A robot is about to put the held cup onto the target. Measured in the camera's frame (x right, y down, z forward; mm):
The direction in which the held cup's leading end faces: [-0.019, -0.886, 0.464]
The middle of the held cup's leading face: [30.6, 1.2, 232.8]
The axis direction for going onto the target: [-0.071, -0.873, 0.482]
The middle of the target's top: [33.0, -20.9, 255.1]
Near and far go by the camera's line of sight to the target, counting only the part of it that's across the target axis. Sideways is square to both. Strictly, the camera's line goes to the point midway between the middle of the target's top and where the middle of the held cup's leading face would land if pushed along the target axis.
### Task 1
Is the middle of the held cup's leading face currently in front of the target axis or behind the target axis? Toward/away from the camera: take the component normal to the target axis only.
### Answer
In front

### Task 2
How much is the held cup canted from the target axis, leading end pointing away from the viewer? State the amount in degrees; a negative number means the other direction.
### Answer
-1

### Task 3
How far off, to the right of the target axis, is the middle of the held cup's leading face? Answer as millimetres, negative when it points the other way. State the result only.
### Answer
-2.7

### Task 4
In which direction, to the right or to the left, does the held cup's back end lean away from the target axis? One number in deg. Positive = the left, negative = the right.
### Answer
3
